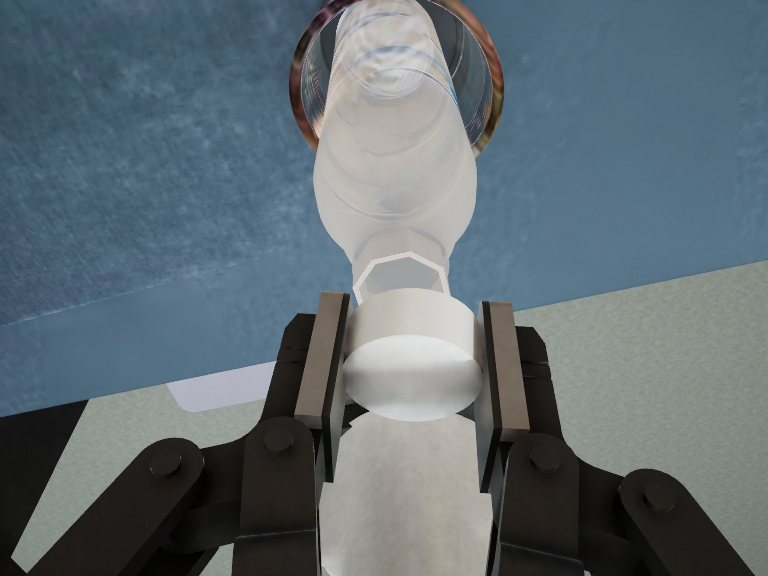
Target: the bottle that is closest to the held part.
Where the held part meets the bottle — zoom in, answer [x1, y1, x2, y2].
[240, 150, 500, 410]
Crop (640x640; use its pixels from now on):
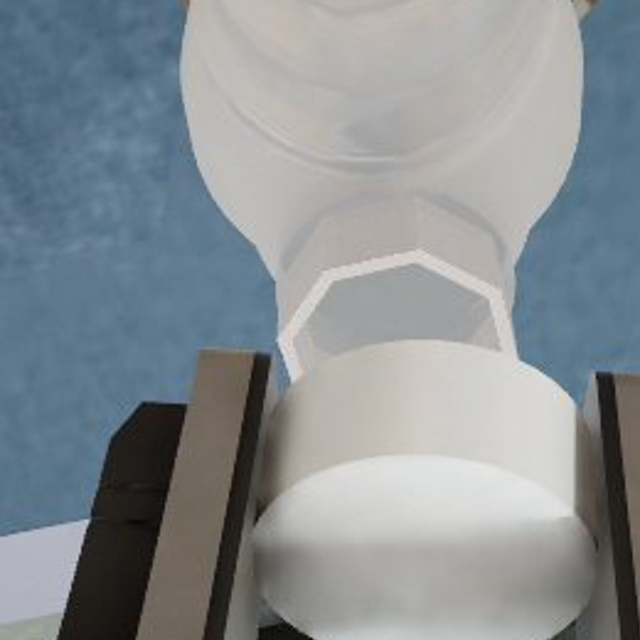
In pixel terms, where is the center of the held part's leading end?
(427, 455)
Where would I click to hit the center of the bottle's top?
(399, 352)
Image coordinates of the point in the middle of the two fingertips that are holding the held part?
(426, 477)
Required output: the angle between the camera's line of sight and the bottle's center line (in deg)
36 deg
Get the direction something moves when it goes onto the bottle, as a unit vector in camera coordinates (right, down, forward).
[-0.01, -0.57, 0.82]
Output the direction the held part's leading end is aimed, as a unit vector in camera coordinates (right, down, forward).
[0.07, -0.71, 0.70]
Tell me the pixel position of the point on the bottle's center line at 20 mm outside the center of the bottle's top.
(407, 478)
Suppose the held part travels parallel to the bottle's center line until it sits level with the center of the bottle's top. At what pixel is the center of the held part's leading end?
(417, 339)
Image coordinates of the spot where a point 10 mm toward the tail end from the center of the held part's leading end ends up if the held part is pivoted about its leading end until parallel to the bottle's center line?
(433, 527)
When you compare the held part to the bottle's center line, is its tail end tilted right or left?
Left
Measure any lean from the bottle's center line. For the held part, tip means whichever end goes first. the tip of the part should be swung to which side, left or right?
left
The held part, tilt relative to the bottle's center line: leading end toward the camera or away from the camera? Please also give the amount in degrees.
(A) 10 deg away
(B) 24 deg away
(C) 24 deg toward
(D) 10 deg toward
D
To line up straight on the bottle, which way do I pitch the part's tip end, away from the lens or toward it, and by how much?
Away from the lens, 10°
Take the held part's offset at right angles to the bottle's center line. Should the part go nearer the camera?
No
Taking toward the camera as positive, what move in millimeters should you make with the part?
-1.6 mm
